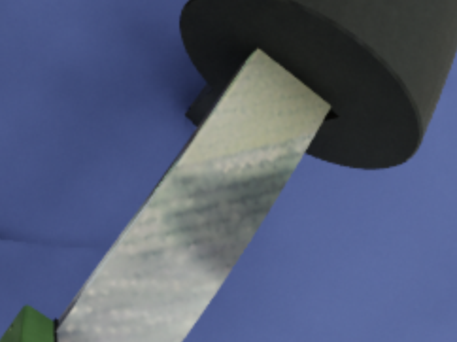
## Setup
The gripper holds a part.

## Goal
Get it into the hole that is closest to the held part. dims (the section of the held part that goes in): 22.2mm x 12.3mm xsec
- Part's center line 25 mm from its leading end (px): (230, 169)
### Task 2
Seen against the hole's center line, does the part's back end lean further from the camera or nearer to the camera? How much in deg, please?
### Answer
1° further
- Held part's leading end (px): (285, 84)
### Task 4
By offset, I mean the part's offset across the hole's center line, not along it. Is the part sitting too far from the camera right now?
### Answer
No
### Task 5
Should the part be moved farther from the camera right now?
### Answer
Yes
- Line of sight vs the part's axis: 64°
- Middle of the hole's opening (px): (292, 92)
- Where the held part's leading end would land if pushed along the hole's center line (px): (286, 82)
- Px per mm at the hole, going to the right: 4.0
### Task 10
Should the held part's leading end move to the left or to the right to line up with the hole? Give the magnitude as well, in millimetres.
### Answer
3 mm right
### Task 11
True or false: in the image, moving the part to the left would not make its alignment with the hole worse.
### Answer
False
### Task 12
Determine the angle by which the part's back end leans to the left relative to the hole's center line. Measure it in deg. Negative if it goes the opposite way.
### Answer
0
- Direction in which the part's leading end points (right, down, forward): [0.56, -0.76, 0.32]
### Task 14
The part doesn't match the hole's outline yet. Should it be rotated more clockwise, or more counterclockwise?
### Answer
It should be rotated more clockwise.
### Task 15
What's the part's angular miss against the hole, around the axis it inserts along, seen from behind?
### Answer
6 degrees counterclockwise
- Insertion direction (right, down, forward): [0.56, -0.76, 0.34]
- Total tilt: 1°
